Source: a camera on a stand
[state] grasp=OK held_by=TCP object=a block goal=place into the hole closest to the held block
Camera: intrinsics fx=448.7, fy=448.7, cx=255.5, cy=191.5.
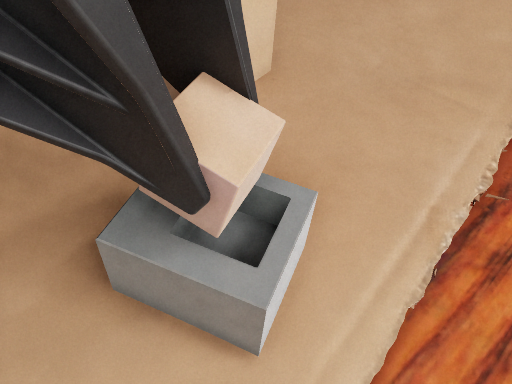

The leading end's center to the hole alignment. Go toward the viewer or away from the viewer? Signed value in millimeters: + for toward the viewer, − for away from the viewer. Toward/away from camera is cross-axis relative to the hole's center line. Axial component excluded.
8
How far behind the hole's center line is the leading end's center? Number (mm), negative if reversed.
8
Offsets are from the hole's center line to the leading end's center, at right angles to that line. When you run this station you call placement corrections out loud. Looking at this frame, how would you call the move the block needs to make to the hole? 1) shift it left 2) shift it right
2
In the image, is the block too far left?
Yes
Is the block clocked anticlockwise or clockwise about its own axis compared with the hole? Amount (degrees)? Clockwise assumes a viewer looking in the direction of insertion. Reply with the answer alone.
Clockwise, 4°
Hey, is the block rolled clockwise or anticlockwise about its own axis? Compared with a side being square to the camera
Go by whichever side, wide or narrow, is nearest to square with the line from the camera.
Clockwise
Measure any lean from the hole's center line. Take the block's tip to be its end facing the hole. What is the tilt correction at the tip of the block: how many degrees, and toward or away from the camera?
8° toward the camera
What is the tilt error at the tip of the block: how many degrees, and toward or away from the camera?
8° away from the camera
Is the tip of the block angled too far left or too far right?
Too far left
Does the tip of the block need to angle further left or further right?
Further right
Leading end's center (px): [202, 183]
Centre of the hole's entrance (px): [232, 214]
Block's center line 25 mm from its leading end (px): [216, 133]
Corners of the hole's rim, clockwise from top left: [212, 169], [291, 197], [257, 268], [168, 233]
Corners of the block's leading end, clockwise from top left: [188, 133], [260, 176], [217, 239], [137, 190]
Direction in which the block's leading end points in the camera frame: [-0.26, 0.53, 0.81]
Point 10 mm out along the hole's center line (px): [233, 194]
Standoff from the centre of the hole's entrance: 6 mm
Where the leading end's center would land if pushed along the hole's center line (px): [202, 195]
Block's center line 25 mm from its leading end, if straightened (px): [199, 123]
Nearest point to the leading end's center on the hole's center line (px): [233, 202]
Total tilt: 14°
